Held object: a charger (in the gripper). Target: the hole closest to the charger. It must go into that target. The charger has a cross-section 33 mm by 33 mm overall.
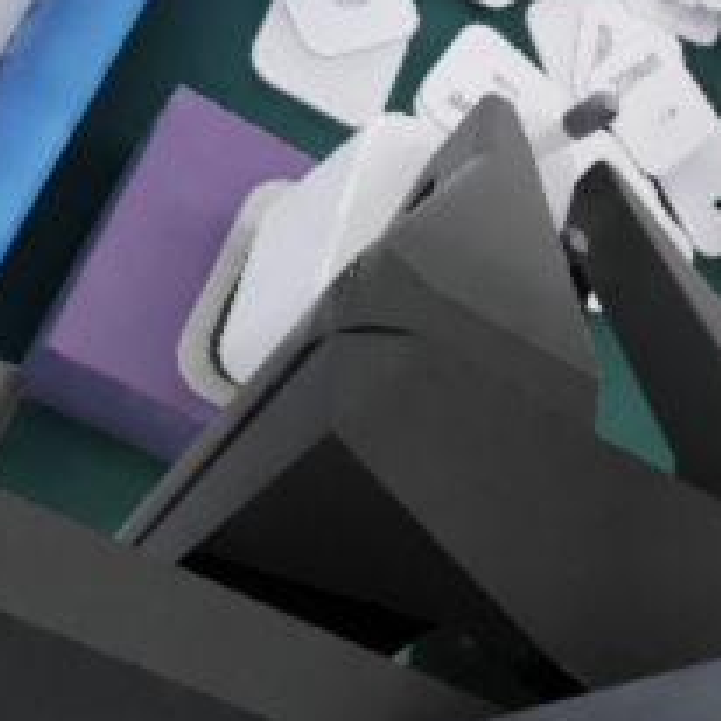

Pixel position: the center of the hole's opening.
(323, 323)
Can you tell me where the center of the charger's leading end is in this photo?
(332, 316)
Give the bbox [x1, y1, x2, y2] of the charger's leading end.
[207, 189, 443, 443]
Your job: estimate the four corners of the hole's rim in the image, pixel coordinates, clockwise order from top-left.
(275, 195), (438, 286), (373, 453), (195, 365)
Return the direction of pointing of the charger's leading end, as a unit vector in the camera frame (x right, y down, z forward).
[-0.47, 0.21, 0.86]
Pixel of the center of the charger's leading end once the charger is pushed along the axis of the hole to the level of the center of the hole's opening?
(297, 338)
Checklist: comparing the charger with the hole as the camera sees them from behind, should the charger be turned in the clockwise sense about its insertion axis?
Yes
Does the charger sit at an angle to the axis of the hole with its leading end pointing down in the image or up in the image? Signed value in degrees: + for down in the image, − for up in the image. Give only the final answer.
-2
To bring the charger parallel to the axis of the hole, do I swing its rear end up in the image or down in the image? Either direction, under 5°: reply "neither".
neither
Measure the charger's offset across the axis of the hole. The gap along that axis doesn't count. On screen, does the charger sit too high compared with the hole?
No
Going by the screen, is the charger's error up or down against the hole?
The error is down on the screen.
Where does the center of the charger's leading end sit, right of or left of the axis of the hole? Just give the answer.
Left
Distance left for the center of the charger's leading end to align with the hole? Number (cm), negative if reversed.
-0.5
